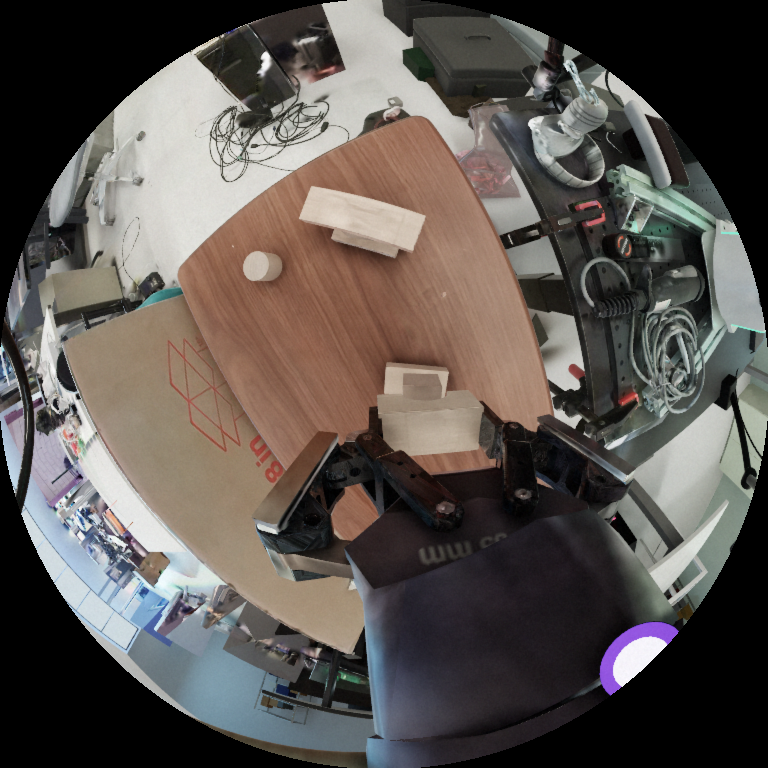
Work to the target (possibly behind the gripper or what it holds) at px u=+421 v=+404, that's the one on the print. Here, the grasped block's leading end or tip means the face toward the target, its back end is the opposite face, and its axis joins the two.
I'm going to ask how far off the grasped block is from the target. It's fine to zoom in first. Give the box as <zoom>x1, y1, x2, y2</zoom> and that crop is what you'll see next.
<zoom>350, 320, 500, 470</zoom>
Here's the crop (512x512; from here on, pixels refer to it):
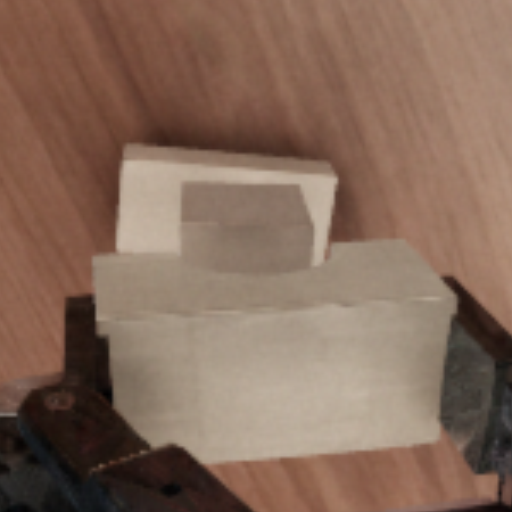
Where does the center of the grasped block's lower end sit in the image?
(252, 315)
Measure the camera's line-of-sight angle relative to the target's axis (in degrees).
25
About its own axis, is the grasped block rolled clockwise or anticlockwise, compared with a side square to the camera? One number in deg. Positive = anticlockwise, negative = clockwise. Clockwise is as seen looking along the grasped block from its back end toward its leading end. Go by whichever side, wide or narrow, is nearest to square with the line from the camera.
-22
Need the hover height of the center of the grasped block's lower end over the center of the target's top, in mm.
19.8
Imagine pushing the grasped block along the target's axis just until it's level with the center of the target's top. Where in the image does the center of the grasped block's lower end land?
(247, 274)
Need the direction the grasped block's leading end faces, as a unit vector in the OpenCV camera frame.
[-0.04, -0.31, 0.95]
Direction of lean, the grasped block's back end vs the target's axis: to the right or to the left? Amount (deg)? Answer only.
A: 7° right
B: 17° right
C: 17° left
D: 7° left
A
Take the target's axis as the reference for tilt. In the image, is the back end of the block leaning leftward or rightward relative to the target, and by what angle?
Rightward, 7°
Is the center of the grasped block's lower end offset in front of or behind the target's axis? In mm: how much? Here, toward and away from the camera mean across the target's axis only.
3.5 mm in front
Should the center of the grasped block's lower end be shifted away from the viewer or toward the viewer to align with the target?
away
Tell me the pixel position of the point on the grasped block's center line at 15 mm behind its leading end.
(267, 349)
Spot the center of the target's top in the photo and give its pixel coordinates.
(244, 289)
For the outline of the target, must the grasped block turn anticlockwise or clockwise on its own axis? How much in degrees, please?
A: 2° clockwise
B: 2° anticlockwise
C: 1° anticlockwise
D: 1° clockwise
A
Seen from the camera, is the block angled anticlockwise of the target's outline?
Yes
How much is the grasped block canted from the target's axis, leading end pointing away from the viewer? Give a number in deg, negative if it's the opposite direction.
1
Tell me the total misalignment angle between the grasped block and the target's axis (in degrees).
7
